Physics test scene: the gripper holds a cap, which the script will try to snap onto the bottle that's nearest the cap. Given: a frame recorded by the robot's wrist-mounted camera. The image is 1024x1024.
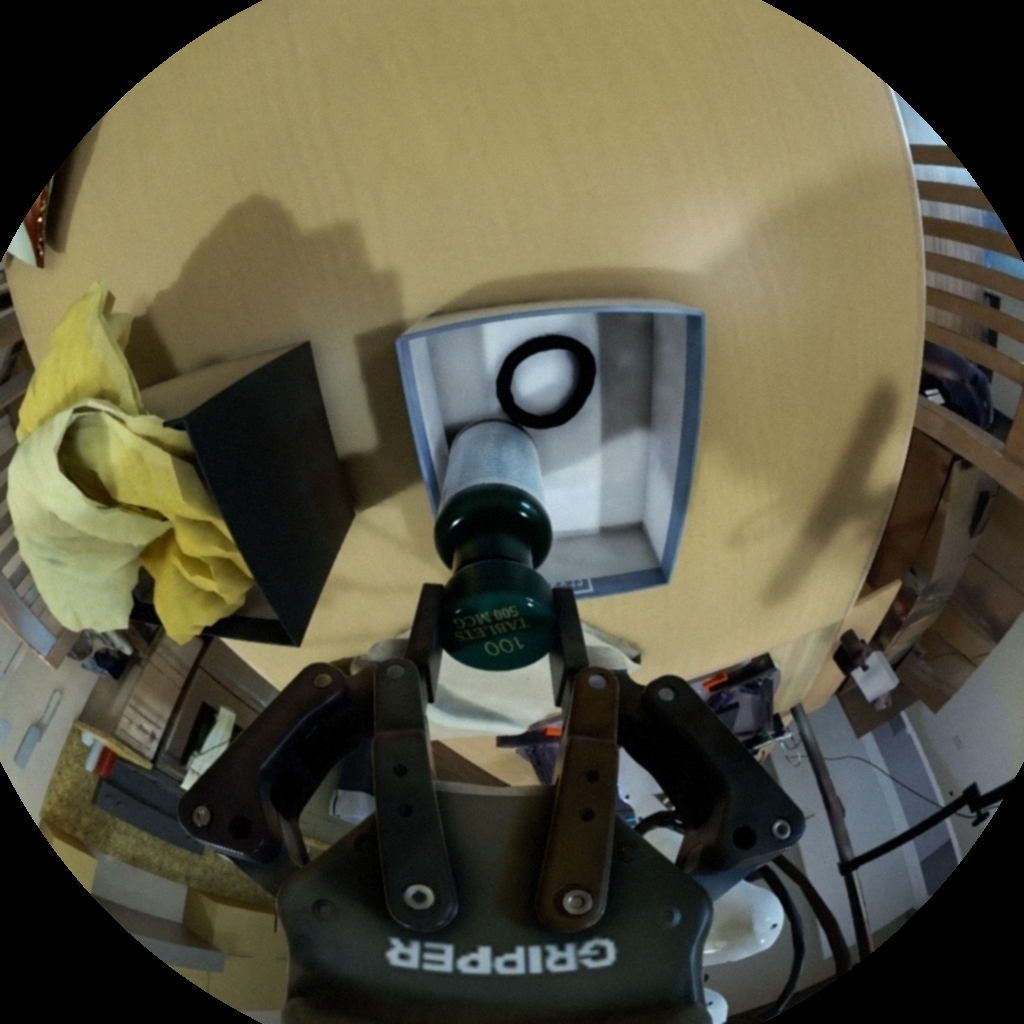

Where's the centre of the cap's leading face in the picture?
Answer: x=497, y=601

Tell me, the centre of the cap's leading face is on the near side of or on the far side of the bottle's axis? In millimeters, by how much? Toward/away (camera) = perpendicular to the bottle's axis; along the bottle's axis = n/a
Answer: near side, 0.4 mm

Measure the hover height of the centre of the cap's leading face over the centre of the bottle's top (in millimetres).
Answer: 8.2 mm

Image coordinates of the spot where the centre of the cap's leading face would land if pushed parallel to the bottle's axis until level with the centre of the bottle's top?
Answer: x=497, y=585

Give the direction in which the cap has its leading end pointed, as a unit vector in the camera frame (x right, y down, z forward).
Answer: [-0.03, -0.53, 0.85]

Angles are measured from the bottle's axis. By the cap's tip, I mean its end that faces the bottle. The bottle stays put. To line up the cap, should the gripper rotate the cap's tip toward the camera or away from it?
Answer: Rotate the tip 4° toward the camera.

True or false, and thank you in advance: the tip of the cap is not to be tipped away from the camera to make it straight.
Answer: True

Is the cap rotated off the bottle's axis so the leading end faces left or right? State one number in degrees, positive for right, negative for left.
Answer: 0

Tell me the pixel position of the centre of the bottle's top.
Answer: x=492, y=585

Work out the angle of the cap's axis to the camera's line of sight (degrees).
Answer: 45°

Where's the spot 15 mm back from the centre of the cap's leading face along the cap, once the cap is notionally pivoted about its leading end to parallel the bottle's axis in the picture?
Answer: x=497, y=635

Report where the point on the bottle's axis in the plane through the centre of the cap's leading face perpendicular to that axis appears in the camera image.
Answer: x=492, y=602

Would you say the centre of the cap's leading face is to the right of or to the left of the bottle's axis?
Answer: right

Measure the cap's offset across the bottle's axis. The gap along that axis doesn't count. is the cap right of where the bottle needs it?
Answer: yes

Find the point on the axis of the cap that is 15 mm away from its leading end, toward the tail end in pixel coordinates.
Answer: x=497, y=633
